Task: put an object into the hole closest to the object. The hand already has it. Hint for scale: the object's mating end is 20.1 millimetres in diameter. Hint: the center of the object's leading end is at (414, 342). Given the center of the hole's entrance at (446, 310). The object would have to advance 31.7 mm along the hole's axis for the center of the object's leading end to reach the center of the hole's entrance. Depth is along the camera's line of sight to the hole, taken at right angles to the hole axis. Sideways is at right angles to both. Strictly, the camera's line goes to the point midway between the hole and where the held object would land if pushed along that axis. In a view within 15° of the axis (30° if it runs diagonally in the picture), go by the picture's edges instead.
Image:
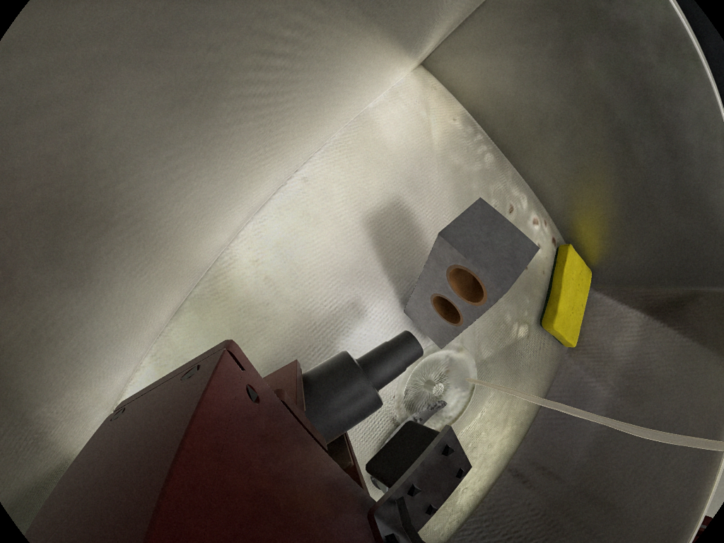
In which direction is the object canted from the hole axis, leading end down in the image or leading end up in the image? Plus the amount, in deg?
8° down
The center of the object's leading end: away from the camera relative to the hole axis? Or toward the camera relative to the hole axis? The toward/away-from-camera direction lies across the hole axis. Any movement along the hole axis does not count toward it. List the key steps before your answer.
Leading end at (414, 342), hole at (446, 310)
Gap along the axis ≈ 31.7 mm
Pushed straight in, it lands at (451, 305)
Its miss has a component of 6.5 px toward the camera
Scale that way ≈ 0.77 px/mm
Offset = 6.5 / 0.77 = 8.4 mm
Answer: toward
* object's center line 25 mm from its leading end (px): (377, 368)
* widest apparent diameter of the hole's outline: 35 px
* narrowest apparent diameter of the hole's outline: 16 px
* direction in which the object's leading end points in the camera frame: [0.83, -0.51, 0.23]
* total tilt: 9°
